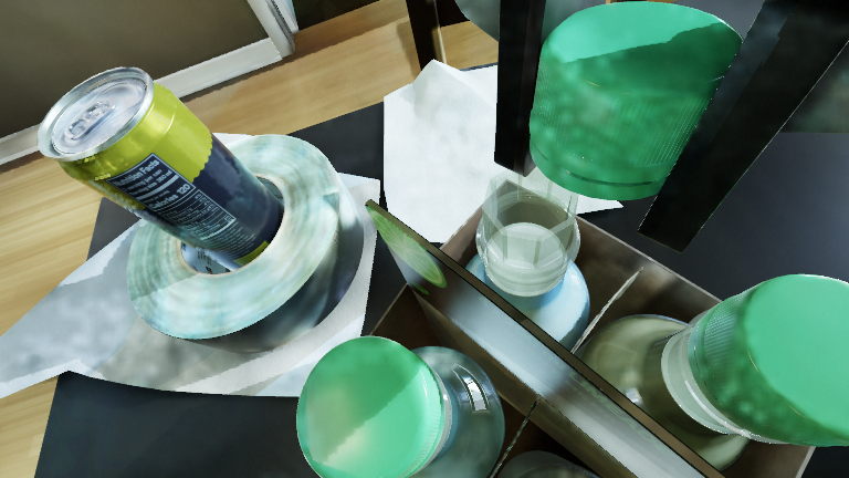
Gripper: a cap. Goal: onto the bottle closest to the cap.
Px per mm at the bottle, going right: 4.7
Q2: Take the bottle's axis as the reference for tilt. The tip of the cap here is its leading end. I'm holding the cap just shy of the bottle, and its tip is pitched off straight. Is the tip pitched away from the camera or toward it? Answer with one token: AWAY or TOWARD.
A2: TOWARD
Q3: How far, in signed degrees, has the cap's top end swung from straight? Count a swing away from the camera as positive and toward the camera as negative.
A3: +10°
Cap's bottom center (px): (604, 147)
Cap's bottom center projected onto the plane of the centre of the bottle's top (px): (586, 198)
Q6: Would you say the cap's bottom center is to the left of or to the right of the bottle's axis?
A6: Right
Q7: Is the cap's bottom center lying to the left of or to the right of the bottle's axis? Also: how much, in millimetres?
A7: 11.3 mm right
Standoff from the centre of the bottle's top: 16.0 mm
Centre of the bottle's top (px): (529, 199)
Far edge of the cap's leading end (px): (609, 105)
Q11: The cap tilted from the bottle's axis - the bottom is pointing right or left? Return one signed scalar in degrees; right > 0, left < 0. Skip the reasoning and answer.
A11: -1
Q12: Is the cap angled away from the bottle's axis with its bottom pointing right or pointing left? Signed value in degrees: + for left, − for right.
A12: +1
